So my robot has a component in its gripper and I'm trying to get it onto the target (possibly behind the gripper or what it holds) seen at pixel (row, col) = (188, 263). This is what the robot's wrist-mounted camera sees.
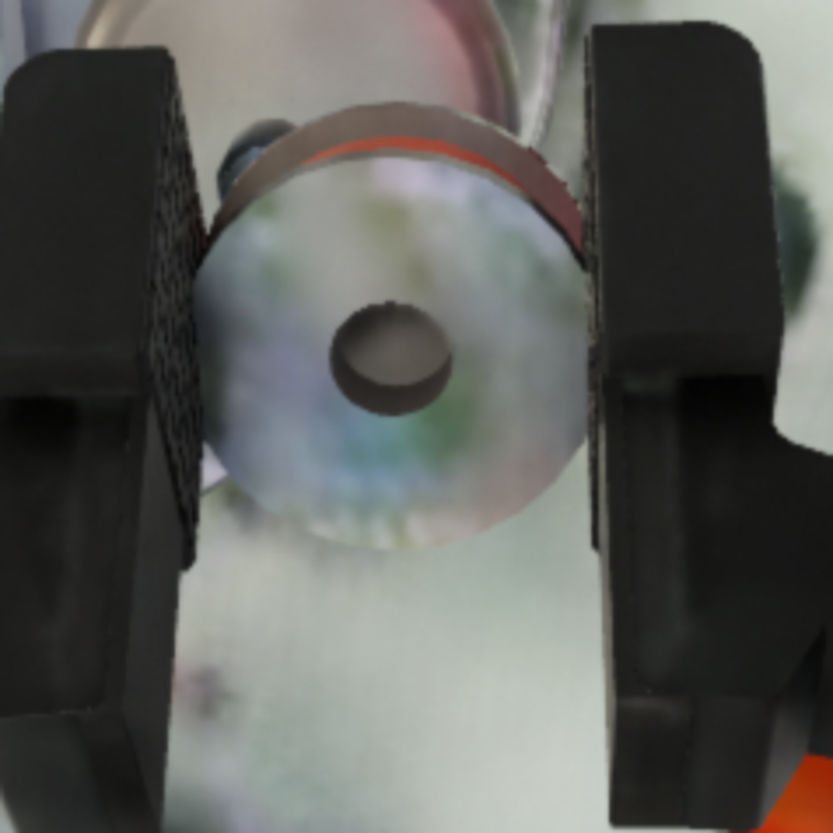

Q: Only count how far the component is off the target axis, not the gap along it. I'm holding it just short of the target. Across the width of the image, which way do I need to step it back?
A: To the left.

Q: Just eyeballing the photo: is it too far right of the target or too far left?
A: It's too far right.

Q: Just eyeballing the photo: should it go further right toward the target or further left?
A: It should go further left.

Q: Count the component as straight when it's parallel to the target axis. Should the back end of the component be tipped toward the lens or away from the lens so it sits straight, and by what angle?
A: Toward the lens, 3°

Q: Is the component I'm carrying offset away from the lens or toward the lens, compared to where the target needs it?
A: It's offset away from the lens.
